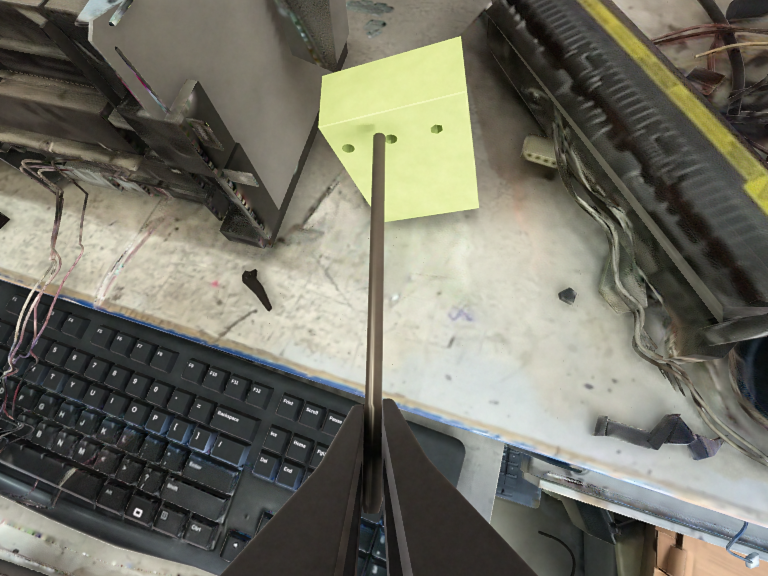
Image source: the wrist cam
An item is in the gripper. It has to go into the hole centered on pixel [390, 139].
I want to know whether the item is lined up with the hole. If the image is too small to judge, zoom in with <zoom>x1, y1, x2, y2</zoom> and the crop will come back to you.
<zoom>310, 80, 460, 230</zoom>
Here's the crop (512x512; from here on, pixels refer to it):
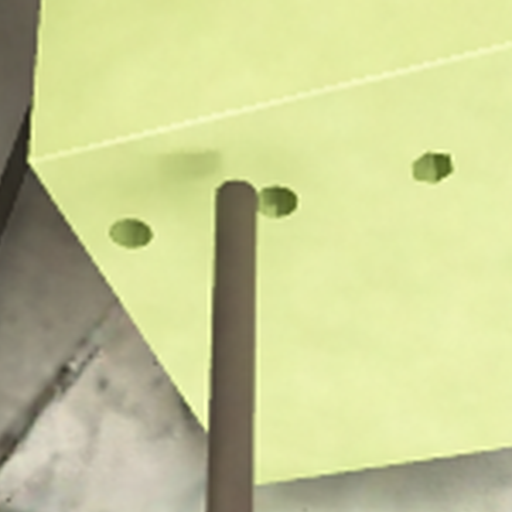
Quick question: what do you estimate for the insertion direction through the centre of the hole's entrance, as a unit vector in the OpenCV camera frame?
[0.01, -0.95, 0.31]
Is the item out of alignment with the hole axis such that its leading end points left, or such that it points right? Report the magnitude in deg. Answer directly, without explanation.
0°
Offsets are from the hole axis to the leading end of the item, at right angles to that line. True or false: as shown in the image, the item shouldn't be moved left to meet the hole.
True
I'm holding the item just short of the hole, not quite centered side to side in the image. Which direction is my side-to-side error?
Leftward.
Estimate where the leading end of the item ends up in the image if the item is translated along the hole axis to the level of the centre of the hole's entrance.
(237, 147)
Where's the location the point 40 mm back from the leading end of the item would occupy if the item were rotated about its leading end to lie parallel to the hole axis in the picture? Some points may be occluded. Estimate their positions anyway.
(233, 472)
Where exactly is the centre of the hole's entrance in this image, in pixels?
(275, 202)
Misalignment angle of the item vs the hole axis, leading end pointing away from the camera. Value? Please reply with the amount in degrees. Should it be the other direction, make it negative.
4
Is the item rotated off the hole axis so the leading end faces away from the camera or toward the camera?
Away
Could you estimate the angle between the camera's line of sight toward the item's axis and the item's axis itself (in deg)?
45°
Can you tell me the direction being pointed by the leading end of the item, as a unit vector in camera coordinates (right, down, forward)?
[0.01, -0.92, 0.38]
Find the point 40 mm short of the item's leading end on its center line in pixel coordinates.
(230, 459)
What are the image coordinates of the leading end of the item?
(236, 196)
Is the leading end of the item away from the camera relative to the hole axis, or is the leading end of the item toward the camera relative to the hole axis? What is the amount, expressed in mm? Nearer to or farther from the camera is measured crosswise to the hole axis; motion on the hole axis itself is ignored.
Toward, 9.9 mm
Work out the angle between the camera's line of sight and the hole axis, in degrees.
49°
